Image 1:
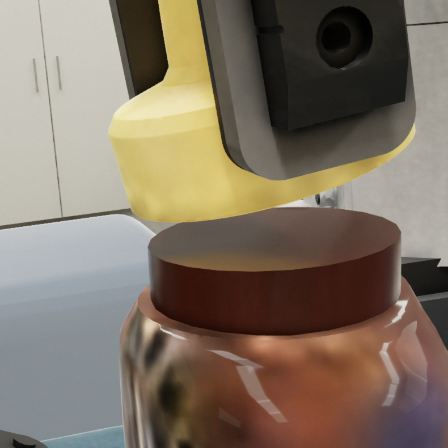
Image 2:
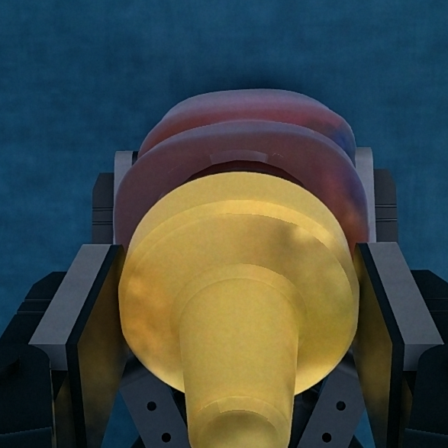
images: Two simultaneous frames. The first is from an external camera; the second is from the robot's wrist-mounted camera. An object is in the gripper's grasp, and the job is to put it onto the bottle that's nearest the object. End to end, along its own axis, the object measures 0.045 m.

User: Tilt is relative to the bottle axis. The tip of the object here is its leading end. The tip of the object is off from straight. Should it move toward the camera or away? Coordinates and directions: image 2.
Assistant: away

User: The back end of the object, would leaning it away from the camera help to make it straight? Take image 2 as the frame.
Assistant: No

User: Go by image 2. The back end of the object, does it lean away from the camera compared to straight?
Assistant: Yes
